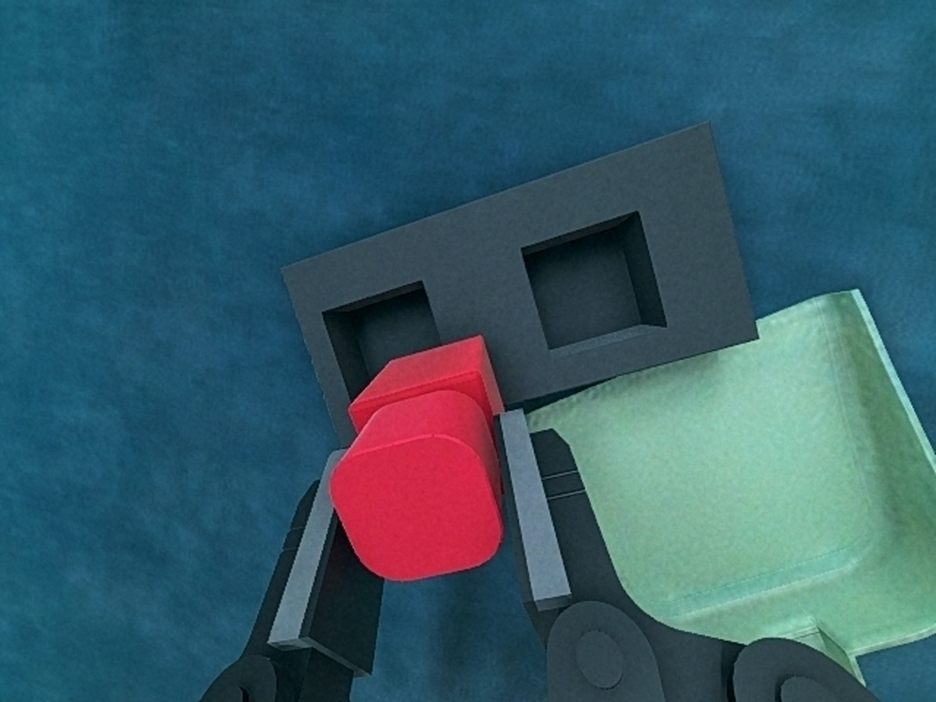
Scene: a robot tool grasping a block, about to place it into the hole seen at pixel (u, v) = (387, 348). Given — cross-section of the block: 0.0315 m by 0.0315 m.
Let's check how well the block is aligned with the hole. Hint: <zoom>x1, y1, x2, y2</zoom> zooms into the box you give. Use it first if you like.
<zoom>140, 10, 650, 520</zoom>
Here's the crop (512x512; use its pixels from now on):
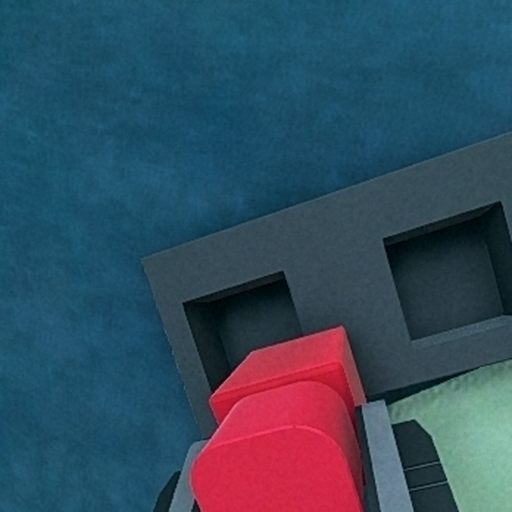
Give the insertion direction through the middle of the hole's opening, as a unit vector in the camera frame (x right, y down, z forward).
[0.10, -0.12, 0.99]
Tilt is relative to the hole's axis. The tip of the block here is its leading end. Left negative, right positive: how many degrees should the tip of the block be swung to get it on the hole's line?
3°
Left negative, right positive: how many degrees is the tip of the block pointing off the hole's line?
-3°
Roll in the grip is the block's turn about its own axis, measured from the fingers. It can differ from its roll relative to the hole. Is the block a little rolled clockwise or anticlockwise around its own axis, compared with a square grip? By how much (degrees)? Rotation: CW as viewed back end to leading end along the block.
anticlockwise, 1°
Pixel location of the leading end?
[310, 383]
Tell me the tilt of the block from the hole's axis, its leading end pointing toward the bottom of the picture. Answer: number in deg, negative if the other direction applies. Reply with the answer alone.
-8
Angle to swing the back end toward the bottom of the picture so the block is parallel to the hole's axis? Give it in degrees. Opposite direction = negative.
-8
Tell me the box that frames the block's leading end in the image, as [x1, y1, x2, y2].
[249, 325, 370, 436]
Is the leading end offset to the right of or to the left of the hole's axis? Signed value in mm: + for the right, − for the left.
22
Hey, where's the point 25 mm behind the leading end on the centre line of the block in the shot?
[301, 418]
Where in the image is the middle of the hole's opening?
[248, 339]
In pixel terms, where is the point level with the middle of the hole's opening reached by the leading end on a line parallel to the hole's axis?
[312, 380]
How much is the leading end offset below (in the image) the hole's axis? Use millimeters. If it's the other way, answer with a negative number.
14
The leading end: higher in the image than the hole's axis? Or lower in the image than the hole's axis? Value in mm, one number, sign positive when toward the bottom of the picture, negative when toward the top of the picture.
14
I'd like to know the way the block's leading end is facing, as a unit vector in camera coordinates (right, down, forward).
[0.05, -0.26, 0.97]
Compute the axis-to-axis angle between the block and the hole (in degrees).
9°
